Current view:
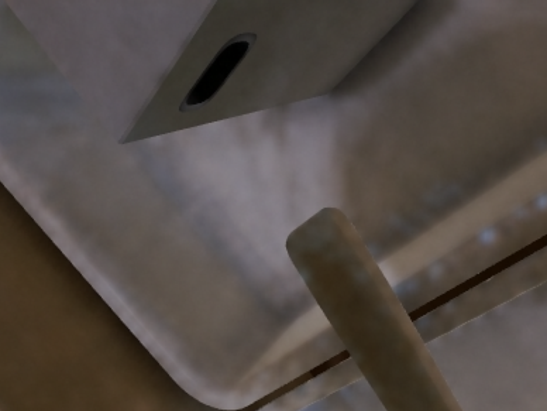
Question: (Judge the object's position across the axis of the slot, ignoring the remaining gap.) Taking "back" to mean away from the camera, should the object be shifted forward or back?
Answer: back
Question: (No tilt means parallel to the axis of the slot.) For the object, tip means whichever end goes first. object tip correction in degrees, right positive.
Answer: -5
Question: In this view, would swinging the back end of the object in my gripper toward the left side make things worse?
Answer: Yes
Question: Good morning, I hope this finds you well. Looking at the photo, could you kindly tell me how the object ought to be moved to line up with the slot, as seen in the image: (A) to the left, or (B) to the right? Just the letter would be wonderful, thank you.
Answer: B
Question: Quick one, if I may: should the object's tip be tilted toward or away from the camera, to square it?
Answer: Toward
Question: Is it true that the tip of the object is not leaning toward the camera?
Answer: Yes
